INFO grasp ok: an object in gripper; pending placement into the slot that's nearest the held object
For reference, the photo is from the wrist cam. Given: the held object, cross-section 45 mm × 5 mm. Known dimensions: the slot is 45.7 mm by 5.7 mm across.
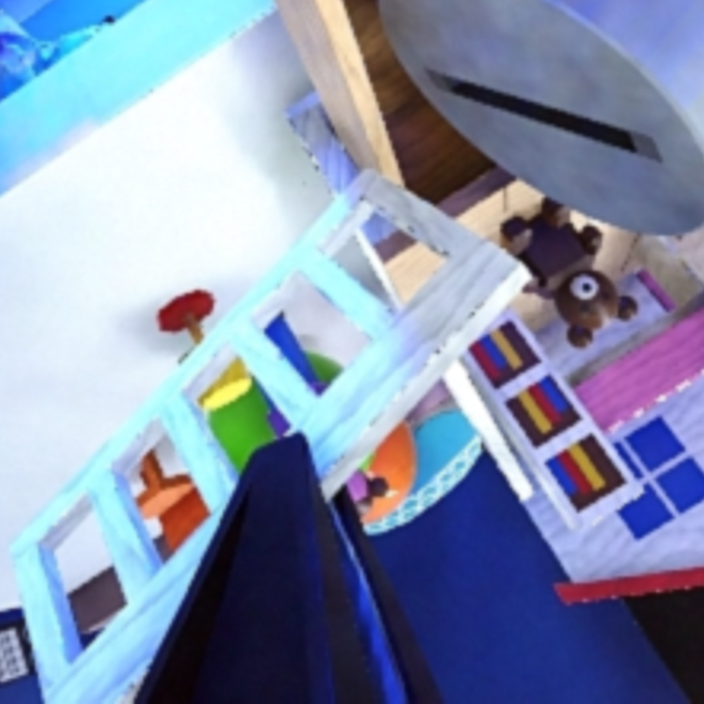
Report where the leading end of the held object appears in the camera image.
(440, 214)
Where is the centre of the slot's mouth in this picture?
(527, 109)
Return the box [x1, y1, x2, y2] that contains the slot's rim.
[439, 73, 638, 153]
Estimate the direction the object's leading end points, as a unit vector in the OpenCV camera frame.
[0.69, -0.72, 0.07]
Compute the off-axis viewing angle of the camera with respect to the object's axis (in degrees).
80 deg
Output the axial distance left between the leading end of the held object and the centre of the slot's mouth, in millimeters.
26 mm
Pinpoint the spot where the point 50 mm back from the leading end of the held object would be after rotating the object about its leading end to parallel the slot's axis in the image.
(260, 428)
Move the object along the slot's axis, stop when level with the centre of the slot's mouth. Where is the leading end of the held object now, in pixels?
(528, 110)
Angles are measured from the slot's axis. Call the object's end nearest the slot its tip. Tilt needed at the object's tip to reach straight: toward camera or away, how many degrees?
Away, 3°
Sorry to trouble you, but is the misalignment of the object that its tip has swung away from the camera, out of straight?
No
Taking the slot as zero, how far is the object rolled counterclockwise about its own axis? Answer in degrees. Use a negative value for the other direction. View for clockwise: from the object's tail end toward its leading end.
1
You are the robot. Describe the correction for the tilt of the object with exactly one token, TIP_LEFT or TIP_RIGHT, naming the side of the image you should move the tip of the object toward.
TIP_LEFT
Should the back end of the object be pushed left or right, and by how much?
Right, 3°
